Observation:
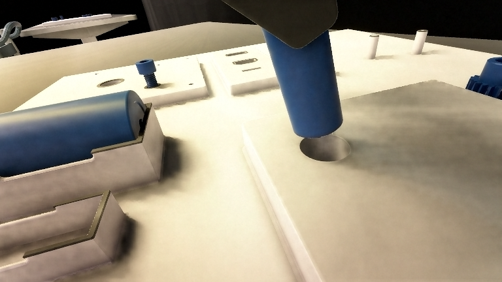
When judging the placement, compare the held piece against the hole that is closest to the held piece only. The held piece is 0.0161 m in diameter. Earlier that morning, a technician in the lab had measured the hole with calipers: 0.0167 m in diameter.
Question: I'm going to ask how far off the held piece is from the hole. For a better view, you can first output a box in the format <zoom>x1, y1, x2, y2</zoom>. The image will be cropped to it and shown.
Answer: <zoom>220, 40, 420, 240</zoom>
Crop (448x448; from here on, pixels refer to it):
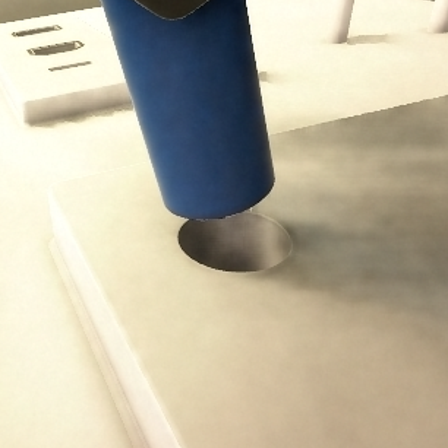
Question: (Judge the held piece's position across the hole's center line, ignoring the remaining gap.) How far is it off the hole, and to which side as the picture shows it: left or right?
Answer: 3 mm to the left
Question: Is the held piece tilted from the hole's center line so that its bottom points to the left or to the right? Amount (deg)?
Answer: 14° right
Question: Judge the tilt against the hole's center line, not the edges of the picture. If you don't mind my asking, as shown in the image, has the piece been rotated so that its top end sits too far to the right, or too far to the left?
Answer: Its top end sits 14° too far to the left.
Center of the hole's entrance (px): (233, 237)
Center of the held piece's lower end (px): (217, 189)
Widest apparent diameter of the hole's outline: 113 px
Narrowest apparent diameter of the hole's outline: 61 px
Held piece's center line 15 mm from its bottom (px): (195, 96)
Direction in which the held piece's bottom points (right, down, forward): [0.35, 0.78, 0.52]
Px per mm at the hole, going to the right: 6.7
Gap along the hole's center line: 9 mm
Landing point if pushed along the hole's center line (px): (213, 238)
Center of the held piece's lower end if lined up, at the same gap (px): (237, 187)
